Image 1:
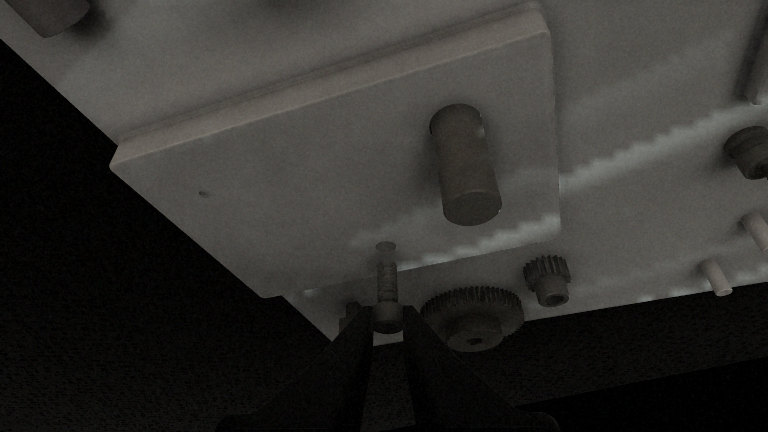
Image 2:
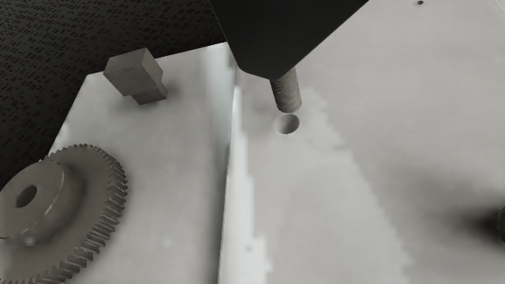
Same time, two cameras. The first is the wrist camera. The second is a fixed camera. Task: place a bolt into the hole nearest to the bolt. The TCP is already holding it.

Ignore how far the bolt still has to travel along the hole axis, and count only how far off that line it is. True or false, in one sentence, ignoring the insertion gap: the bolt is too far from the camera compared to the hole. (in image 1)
False, it is not too far from the camera.
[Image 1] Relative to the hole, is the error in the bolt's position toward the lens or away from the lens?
Toward the lens
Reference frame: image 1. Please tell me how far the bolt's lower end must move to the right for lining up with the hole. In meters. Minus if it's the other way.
0.000
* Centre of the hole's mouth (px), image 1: [385, 247]
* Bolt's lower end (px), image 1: [387, 265]
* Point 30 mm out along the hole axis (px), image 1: [388, 308]
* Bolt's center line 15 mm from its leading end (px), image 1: [387, 296]
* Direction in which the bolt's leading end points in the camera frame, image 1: [-0.01, -0.77, 0.63]
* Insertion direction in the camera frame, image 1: [-0.03, -0.78, 0.62]
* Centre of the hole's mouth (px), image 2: [286, 123]
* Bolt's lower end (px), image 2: [289, 104]
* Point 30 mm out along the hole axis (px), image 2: [267, 61]
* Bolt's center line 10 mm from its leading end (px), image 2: [284, 82]
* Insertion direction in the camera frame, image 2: [0.28, 0.55, 0.79]
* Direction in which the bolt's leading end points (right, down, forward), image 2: [0.26, 0.56, 0.79]
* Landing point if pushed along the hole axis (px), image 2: [295, 124]
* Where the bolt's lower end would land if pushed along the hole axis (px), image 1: [386, 243]
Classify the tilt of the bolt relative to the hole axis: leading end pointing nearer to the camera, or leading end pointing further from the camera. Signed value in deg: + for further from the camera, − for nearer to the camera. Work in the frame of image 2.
-0.5
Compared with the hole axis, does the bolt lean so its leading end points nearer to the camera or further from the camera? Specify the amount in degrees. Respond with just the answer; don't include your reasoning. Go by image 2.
0.5° nearer
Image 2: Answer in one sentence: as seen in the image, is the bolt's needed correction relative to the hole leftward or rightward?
Its needed correction is leftward.
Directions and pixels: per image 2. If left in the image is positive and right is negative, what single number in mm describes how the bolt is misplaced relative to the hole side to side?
-3 mm
